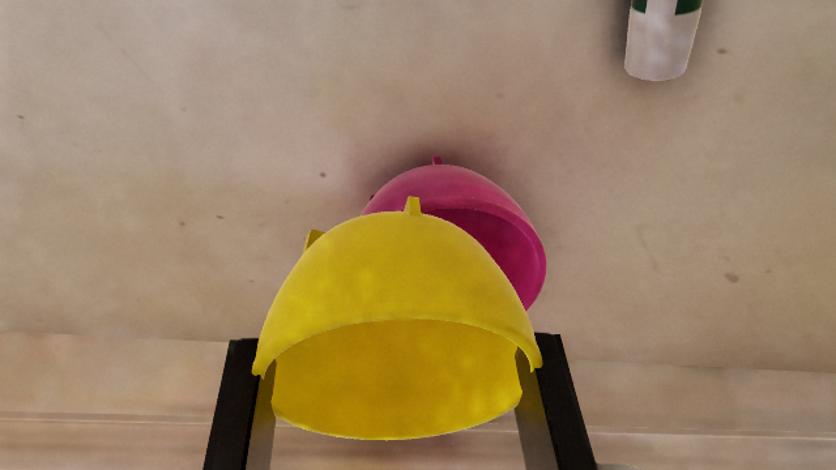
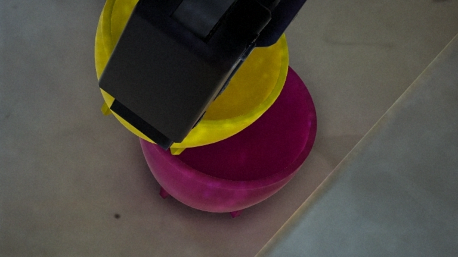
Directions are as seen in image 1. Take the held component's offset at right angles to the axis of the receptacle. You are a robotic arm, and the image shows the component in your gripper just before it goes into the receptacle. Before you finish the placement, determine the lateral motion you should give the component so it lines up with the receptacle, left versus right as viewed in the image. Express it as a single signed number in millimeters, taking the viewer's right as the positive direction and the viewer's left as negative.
+12.8 mm
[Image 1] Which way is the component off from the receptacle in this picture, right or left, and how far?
Left, 12.8 mm
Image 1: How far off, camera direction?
21.3 mm too close to the camera.
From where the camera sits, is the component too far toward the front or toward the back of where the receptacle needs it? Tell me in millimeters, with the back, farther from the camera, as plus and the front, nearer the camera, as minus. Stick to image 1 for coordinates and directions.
-21.3 mm
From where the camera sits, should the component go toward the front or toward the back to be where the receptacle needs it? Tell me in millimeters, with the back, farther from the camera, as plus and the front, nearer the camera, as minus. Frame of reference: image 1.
+21.3 mm
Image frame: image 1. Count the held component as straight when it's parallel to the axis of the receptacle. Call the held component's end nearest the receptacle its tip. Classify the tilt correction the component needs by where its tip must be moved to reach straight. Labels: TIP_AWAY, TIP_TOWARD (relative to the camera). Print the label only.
TIP_AWAY
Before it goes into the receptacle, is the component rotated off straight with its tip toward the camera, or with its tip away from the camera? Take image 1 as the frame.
It's rotated with its tip toward the camera.
